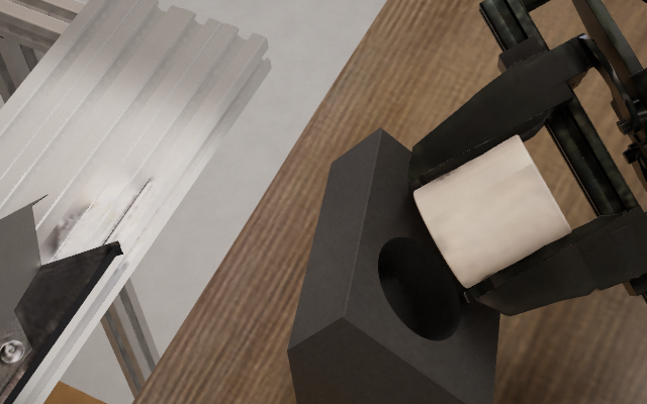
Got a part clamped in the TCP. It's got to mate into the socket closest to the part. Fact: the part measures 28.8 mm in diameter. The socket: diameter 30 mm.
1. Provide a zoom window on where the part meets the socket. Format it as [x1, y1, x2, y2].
[327, 84, 647, 404]
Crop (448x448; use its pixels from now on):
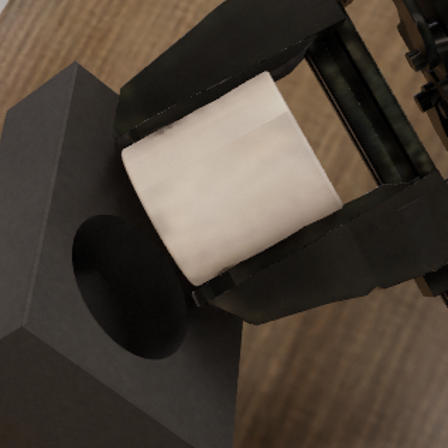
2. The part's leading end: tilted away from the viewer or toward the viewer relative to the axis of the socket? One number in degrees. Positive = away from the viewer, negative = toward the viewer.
-28
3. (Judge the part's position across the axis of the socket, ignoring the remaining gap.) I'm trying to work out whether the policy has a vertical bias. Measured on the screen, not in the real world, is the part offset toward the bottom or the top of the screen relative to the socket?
Top
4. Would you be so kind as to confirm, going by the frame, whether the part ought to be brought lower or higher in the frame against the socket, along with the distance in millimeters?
Lower, 8.0 mm
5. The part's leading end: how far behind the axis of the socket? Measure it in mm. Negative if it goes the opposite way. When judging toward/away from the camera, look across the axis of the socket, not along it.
2.8
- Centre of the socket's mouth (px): [130, 285]
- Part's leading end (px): [158, 218]
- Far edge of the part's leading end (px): [163, 214]
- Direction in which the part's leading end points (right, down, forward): [-0.86, 0.48, 0.16]
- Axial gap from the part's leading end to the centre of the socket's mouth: 11.4 mm
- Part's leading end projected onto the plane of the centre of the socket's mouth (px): [115, 245]
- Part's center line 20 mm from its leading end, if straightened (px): [237, 169]
